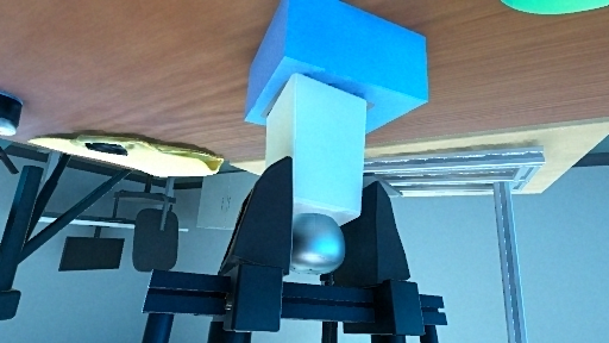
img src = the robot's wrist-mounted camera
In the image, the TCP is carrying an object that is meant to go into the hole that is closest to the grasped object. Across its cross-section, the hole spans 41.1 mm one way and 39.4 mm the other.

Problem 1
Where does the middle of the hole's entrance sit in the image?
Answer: (313, 111)

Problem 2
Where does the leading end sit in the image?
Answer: (314, 109)

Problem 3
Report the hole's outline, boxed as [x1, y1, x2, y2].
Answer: [265, 83, 368, 130]

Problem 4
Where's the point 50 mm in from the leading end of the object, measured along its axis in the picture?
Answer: (310, 207)

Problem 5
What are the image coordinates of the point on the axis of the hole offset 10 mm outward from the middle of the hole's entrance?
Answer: (313, 129)

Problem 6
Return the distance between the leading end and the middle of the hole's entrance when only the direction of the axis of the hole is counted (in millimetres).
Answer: 5.7 mm

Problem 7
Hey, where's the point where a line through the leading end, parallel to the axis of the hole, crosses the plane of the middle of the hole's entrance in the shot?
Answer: (315, 98)

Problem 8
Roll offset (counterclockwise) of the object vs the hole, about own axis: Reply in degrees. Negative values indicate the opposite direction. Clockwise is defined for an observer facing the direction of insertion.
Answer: -1

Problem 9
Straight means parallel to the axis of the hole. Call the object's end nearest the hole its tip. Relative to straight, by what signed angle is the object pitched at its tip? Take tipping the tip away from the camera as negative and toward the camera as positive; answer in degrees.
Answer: -15°

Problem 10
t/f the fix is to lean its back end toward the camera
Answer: false

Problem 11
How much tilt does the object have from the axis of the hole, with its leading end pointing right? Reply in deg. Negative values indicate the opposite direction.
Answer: -1

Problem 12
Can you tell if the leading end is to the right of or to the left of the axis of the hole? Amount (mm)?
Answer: right, 0.2 mm

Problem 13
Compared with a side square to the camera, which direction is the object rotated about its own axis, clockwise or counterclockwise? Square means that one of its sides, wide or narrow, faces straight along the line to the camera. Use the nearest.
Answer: clockwise

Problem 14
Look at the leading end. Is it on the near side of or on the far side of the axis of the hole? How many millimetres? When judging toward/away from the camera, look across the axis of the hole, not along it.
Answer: near side, 14.4 mm

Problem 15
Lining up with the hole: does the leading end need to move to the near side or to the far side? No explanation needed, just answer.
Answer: far side
